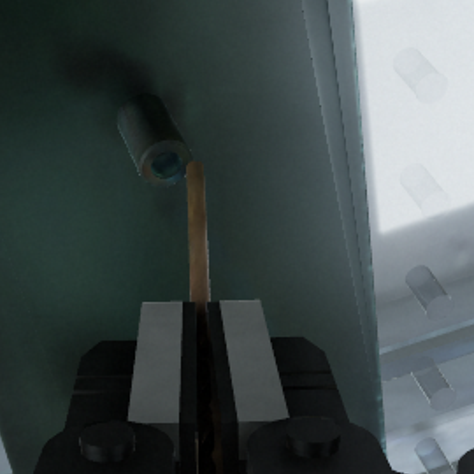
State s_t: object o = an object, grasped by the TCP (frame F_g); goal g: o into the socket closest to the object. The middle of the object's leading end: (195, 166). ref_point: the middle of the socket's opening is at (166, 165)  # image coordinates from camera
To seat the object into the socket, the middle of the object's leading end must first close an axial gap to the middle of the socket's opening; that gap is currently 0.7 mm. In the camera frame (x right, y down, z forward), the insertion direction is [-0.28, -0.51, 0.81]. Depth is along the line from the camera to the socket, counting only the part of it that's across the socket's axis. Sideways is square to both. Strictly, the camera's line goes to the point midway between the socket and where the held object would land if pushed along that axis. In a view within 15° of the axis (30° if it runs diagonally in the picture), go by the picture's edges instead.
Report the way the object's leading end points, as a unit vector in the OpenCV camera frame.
[-0.02, -0.62, 0.78]
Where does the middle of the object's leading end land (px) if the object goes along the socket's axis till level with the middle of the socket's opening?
(193, 163)
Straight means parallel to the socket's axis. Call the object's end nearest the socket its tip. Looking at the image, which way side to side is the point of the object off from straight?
Right
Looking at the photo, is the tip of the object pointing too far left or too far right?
It's pointing too far right.
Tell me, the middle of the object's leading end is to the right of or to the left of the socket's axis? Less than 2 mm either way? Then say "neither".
right
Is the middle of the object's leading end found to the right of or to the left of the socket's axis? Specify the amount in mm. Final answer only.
right, 3.6 mm
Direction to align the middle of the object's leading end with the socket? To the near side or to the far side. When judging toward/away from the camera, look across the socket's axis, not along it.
near side
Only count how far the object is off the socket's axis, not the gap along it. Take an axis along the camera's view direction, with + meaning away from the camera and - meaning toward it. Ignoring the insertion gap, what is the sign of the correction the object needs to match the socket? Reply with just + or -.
-
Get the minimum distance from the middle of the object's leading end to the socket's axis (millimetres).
4.1 mm
